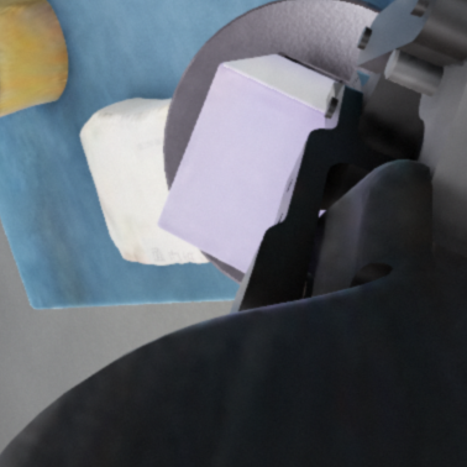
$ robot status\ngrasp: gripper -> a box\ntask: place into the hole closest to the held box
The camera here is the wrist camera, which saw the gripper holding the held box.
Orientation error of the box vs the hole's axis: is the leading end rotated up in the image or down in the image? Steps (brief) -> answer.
Leading end at [309, 147]
50 mm back along its center line: [263, 184]
If it were straight, that would be at [298, 159]
The difference has a component of 25.4 px down in the image
At about 3.76 px/mm, that's 25.4 / 3.76 = 6.8 mm
Its tail end leans asin(6.8 / 50) = 8° that way, so its leading end points up in the image
Answer: Up
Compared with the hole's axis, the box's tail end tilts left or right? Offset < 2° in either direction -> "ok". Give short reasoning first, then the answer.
Leading end at [309, 147]
50 mm back along its center line: [263, 184]
If it were straight, that would be at [298, 159]
The difference has a component of 34.6 px left
At about 3.63 px/mm, that's 34.6 / 3.63 = 9.5 mm
Its tail end leans asin(9.5 / 50) = 11° that way, so its leading end points right
Answer: Left
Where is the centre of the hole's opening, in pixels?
[312, 143]
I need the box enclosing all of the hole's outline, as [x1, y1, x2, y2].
[219, 50, 404, 242]
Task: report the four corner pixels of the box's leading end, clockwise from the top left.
[275, 52], [402, 111], [345, 244], [223, 180]
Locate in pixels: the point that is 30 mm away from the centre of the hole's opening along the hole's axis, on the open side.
[306, 149]
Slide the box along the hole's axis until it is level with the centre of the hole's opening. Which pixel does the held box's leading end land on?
[311, 145]
